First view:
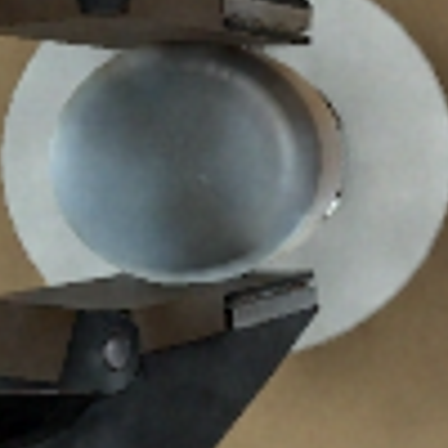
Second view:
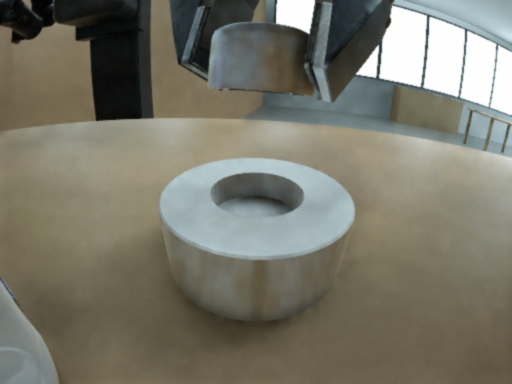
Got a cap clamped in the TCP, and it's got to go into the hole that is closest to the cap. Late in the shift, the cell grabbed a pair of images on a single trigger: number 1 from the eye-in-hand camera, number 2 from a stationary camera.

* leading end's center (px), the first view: (221, 159)
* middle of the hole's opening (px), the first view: (243, 158)
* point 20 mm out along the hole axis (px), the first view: (228, 160)
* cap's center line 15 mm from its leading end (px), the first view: (190, 161)
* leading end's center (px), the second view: (260, 91)
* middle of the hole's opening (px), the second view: (257, 191)
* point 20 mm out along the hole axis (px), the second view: (259, 136)
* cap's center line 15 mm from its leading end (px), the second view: (264, 44)
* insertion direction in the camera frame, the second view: [-0.03, 0.88, 0.47]
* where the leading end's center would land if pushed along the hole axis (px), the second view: (257, 192)
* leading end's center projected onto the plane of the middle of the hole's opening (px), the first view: (248, 156)
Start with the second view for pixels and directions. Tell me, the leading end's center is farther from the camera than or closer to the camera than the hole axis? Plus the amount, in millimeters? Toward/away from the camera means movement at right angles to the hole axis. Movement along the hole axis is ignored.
closer, 0.8 mm
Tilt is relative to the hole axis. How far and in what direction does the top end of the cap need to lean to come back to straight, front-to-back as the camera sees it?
6.2° toward the camera
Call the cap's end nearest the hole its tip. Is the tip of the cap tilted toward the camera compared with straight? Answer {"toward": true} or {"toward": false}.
{"toward": true}
